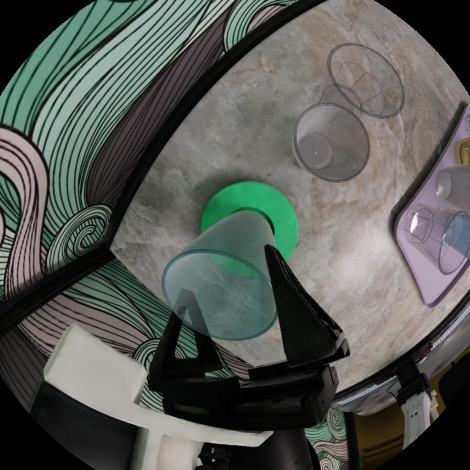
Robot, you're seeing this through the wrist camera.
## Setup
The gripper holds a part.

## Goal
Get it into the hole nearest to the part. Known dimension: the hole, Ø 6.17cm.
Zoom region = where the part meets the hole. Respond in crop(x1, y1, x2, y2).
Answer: crop(150, 170, 330, 350)
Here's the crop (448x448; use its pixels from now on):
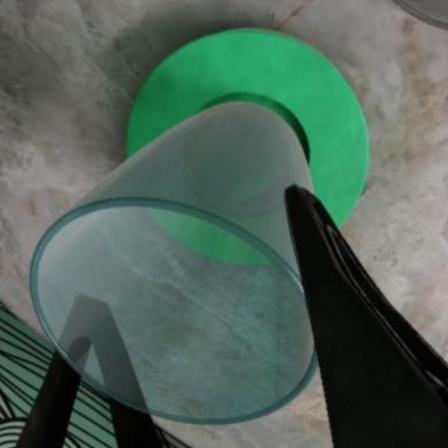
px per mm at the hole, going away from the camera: 2.0
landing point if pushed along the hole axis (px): (242, 156)

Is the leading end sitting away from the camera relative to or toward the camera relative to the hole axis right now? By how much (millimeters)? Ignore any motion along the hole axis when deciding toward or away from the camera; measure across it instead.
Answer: away, 0.3 mm

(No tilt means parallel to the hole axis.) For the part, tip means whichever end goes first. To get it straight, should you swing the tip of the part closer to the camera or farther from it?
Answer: farther

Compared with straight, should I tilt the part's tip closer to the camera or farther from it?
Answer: Farther from the camera.

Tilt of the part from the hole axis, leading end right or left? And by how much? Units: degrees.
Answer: right, 1°

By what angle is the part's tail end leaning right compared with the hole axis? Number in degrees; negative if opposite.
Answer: -1
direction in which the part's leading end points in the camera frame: [0.22, -0.40, 0.89]
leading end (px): (242, 159)

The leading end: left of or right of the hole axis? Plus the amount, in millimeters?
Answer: left, 0.5 mm
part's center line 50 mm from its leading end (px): (219, 212)
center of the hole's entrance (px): (244, 156)
